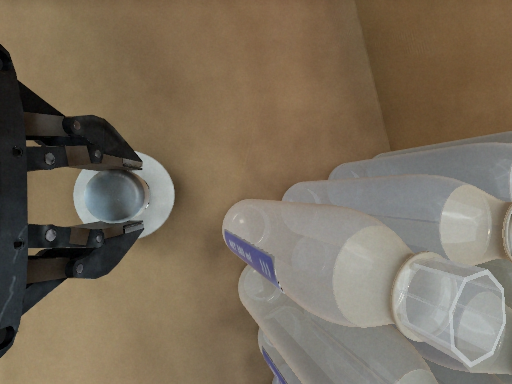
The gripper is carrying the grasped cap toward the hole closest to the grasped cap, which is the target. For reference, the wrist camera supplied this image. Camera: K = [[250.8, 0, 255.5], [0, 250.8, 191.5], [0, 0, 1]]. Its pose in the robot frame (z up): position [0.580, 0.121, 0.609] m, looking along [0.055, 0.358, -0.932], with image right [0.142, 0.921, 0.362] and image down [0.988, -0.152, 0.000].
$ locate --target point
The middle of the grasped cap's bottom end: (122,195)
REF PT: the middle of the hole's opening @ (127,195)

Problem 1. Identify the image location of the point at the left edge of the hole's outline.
(101,195)
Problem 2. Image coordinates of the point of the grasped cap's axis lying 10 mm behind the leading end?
(117,195)
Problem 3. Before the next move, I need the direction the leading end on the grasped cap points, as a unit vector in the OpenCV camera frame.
[-0.25, 0.00, 0.97]
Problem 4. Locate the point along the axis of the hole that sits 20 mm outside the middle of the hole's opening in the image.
(123,195)
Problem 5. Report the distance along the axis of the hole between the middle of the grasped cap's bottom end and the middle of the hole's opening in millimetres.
Hard to tell when looking along the axis: probably 30 to 52 mm. A side view would help.
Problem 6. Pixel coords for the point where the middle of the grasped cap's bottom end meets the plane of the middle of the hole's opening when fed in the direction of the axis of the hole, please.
(128,195)
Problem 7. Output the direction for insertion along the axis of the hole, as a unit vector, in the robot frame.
[0.00, 0.00, -1.00]
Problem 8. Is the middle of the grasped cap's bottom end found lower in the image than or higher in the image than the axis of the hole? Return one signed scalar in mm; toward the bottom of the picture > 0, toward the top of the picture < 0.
-0.3
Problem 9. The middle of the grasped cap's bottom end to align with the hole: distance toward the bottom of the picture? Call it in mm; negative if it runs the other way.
0.3
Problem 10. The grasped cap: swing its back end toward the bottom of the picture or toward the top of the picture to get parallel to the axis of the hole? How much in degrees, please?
0°
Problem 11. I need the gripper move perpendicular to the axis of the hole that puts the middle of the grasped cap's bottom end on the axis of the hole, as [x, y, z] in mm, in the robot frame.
[0.1, -0.8, 0.0]
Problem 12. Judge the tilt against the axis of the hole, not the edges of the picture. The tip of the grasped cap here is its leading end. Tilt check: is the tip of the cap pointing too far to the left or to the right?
right
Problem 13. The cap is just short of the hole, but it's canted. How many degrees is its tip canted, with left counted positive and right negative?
-7°
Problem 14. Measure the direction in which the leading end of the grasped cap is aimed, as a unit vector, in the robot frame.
[0.02, 0.11, -0.99]
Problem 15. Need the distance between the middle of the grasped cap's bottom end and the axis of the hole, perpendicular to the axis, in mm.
0.8
